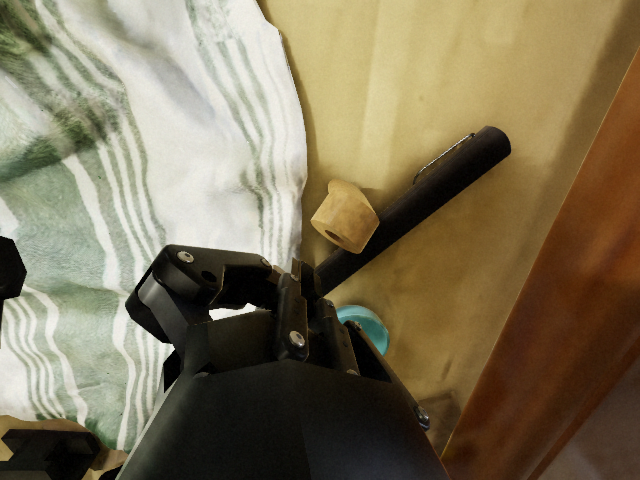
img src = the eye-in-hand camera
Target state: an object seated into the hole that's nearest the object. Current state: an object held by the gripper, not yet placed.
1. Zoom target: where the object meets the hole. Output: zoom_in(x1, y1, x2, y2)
zoom_in(290, 190, 390, 290)
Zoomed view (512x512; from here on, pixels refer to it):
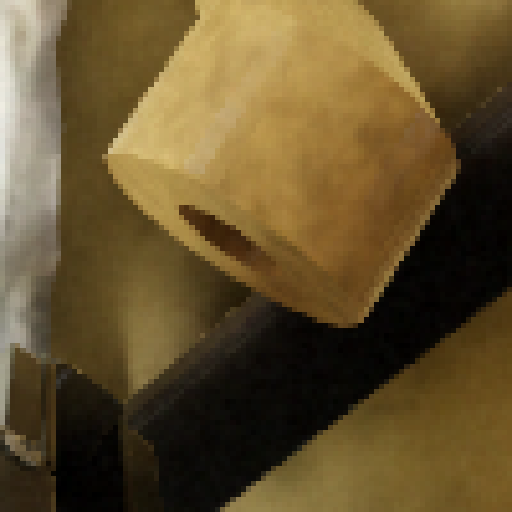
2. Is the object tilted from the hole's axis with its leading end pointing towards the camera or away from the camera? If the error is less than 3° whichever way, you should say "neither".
away
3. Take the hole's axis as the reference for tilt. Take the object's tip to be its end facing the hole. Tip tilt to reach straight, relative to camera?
6° toward the camera.
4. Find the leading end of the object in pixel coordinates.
[87, 380]
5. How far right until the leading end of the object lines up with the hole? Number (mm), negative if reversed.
5.9
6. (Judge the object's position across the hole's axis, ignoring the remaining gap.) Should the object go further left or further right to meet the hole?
right
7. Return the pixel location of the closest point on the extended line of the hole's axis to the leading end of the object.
[121, 405]
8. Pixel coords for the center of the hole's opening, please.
[230, 241]
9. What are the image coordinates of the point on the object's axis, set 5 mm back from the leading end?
[67, 410]
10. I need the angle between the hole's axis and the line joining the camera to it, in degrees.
78
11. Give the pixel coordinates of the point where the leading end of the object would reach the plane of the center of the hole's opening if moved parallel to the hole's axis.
[199, 214]
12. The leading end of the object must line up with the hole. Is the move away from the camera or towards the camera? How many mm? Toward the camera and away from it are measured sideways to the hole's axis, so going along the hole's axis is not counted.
Hard to tell from this view: probably between 1.0 mm towards and 14.0 mm away. I'd look again from closer, or from another side.
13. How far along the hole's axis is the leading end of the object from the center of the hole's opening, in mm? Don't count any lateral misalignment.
28.3 mm
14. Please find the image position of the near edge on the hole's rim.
[238, 230]
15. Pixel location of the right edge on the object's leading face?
[130, 408]
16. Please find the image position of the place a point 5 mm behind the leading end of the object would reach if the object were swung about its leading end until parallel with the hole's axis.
[67, 410]
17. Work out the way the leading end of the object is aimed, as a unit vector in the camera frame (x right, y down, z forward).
[0.54, -0.80, 0.27]
